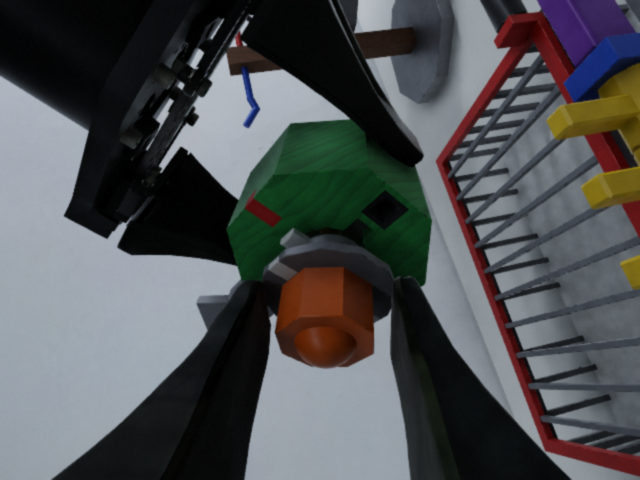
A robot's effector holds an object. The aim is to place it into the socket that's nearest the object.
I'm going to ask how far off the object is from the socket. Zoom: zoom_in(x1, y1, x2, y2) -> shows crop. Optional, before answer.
zoom_in(250, 170, 480, 400)
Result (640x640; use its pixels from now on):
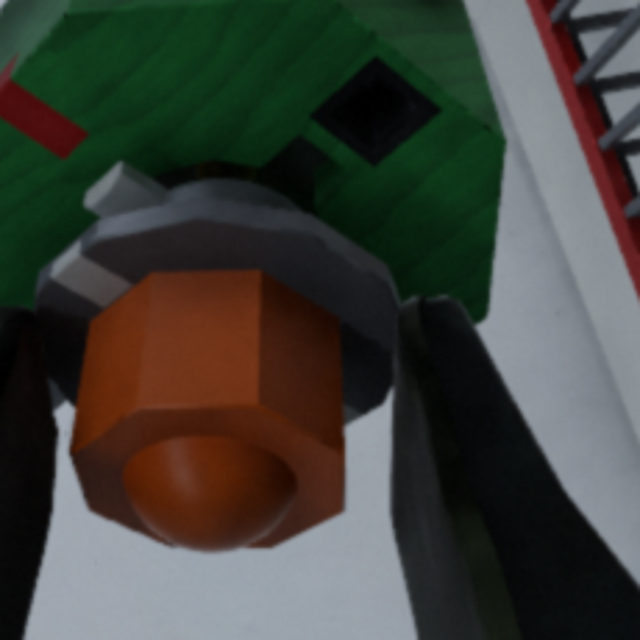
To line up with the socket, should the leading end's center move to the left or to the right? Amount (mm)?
0.1 mm left
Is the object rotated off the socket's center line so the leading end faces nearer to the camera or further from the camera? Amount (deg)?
7° nearer
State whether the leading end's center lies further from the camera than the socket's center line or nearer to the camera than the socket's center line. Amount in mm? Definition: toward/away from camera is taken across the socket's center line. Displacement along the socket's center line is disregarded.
3.3 mm nearer
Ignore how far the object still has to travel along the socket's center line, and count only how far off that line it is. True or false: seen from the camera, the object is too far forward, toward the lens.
True
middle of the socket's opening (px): (222,244)
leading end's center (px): (223,242)
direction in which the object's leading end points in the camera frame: [0.06, -0.70, 0.71]
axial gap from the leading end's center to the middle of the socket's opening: 3.5 mm
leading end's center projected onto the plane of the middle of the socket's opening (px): (224,223)
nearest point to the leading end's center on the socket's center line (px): (221,263)
